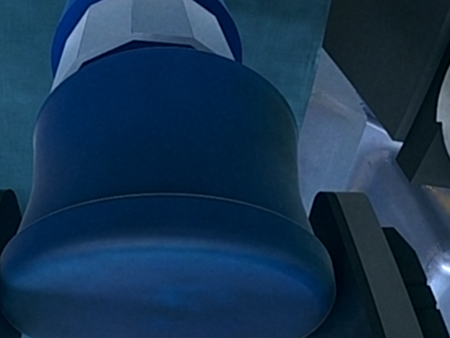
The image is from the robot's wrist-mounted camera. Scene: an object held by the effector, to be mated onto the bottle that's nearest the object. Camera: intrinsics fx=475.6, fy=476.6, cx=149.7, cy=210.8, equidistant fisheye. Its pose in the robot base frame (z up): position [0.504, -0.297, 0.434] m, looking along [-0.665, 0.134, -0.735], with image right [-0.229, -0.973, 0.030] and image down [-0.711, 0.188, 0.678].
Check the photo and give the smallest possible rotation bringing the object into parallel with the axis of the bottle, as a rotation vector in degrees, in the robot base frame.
[6, 12, 0]

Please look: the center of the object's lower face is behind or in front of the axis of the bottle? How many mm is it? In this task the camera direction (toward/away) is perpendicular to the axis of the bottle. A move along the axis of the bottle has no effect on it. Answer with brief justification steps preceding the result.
Leading end at (165, 152), bottle at (150, 130)
Gap along the axis ≈ 6.8 mm
Pushed straight on, it lands at (163, 131)
Its miss has a component of 2.0 px away from the viewer
Scale that way ≈ 4.45 px/mm
Offset = 2.0 / 4.45 = 0.4 mm
Answer: 0.4 mm behind

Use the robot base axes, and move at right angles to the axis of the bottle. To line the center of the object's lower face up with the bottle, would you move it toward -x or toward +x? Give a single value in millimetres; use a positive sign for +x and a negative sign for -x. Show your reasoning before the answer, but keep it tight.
Move to the right ≈ -2.4 mm, along [-0.16, -0.99, 0.00]
Move away from the viewer ≈ -0.5 mm, along [-0.99, 0.16, 0.00]
x: -2.4 × -0.16 + -0.5 × -0.99 = 0.9 mm
Answer: 0.9

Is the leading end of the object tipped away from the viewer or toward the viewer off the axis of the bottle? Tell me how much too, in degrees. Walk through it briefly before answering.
If it were straight, the object would be seen about 36° from end-on
It's seen about 49° from end-on
Its tail end leans 49 - 36 = 13° away from the viewer, so its leading end points toward the viewer
Answer: 13° toward

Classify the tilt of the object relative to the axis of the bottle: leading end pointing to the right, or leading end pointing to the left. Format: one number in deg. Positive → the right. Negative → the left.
4

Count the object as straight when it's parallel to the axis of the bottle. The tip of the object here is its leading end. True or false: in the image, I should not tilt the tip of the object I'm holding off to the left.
False

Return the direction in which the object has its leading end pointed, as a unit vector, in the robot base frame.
[0.21, -0.10, -0.97]
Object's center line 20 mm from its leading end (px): (165, 252)
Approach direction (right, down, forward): [-0.03, -0.68, 0.73]
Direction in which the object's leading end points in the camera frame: [0.02, -0.83, 0.56]
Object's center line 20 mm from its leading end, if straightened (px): (173, 233)
